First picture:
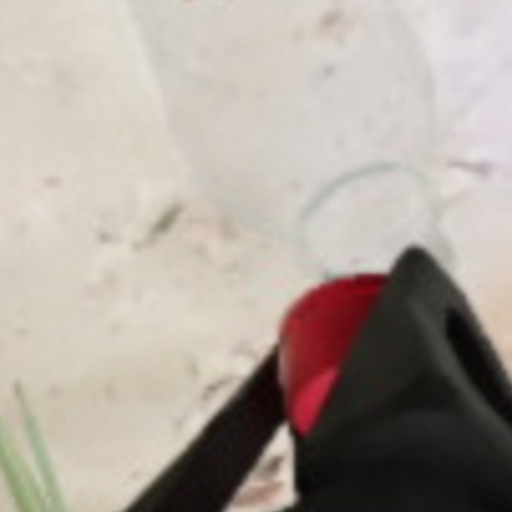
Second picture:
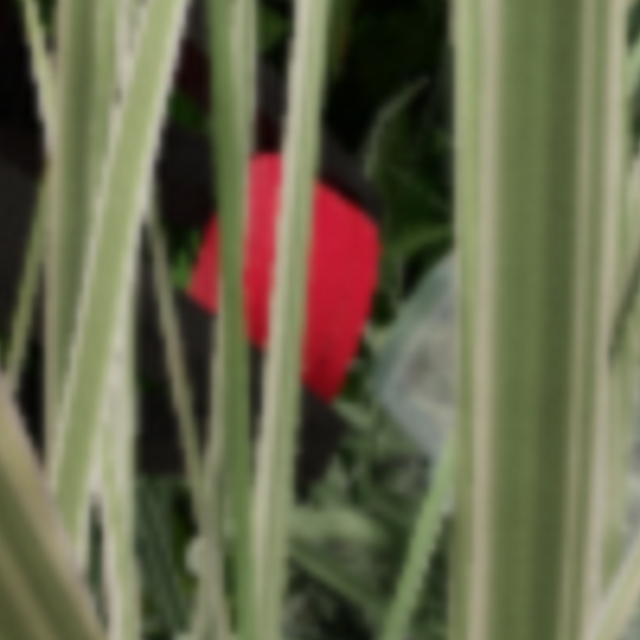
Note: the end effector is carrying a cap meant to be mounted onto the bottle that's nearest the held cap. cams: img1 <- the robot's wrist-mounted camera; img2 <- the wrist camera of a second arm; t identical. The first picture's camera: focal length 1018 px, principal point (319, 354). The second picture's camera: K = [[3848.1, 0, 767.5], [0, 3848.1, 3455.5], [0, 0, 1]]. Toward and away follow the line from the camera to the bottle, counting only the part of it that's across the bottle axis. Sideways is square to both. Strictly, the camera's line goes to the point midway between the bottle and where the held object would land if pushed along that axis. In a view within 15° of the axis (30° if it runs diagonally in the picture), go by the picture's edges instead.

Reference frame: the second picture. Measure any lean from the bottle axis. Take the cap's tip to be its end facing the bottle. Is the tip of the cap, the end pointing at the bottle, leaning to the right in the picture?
Yes
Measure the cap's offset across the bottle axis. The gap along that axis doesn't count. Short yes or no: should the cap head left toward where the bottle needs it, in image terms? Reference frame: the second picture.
No
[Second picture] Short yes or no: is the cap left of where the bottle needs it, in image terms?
Yes
